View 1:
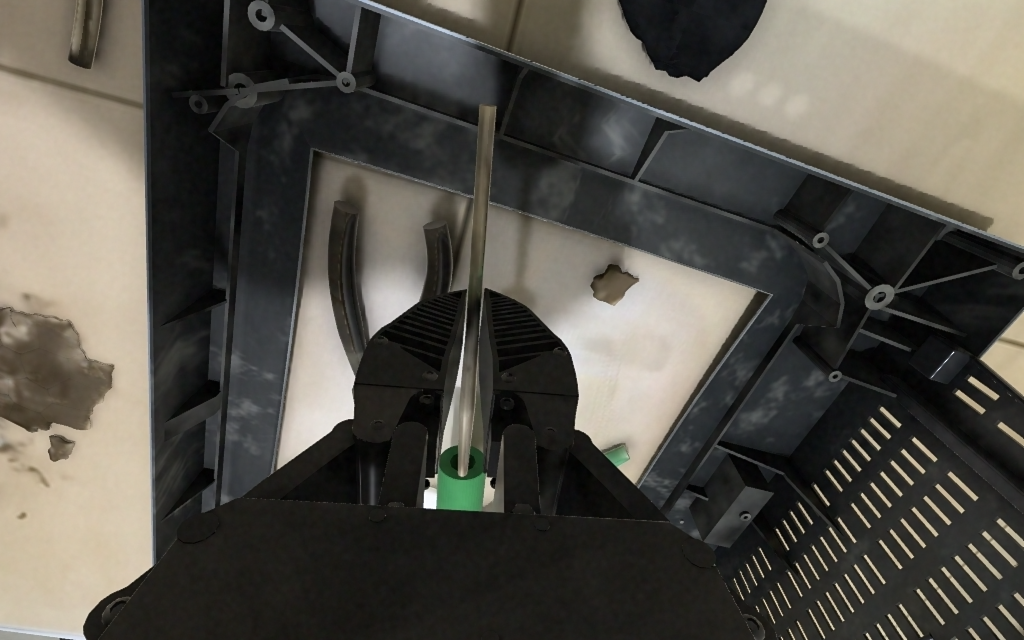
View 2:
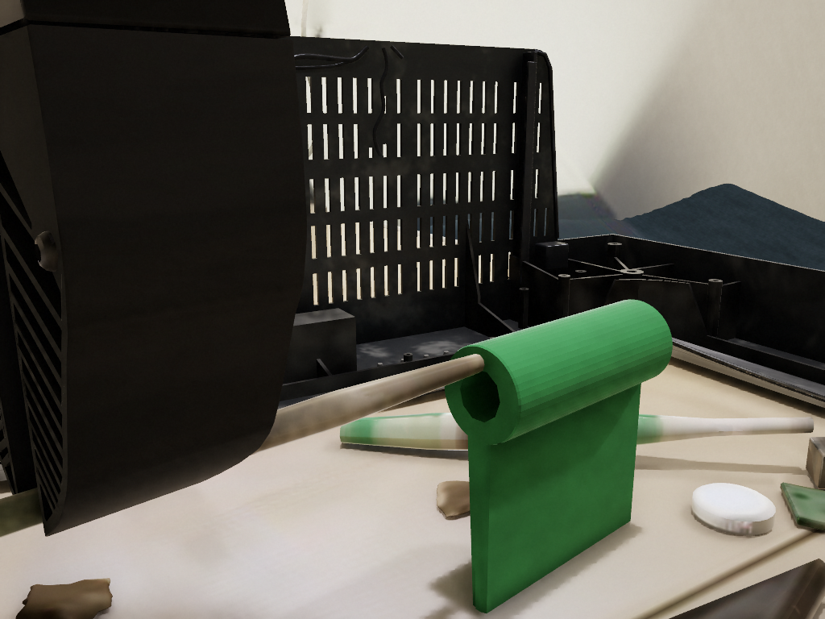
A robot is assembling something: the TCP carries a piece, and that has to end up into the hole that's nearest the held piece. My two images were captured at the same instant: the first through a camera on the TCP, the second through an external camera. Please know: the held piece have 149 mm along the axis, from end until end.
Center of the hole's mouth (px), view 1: [462, 461]
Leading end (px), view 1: [462, 473]
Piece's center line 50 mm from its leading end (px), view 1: [469, 379]
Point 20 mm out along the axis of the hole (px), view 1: [465, 427]
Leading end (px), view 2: [477, 363]
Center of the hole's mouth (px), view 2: [479, 395]
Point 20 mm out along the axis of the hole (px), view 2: [409, 420]
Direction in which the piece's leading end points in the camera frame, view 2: [0.74, -0.17, 0.65]
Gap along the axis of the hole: 0.5 mm
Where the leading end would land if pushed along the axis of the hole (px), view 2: [479, 362]
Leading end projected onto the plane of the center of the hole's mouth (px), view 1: [462, 474]
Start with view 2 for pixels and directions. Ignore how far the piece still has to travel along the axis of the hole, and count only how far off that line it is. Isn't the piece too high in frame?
Yes
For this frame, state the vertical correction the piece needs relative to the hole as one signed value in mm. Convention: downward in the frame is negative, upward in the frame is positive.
-6.6 mm
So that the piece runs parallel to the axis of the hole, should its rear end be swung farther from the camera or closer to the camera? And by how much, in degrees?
0 degrees
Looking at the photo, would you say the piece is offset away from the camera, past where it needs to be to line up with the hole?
No
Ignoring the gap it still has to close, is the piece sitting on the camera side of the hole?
Yes
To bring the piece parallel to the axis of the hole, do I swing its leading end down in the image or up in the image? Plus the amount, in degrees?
0 degrees
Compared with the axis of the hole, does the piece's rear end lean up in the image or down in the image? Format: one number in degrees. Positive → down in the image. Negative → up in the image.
0
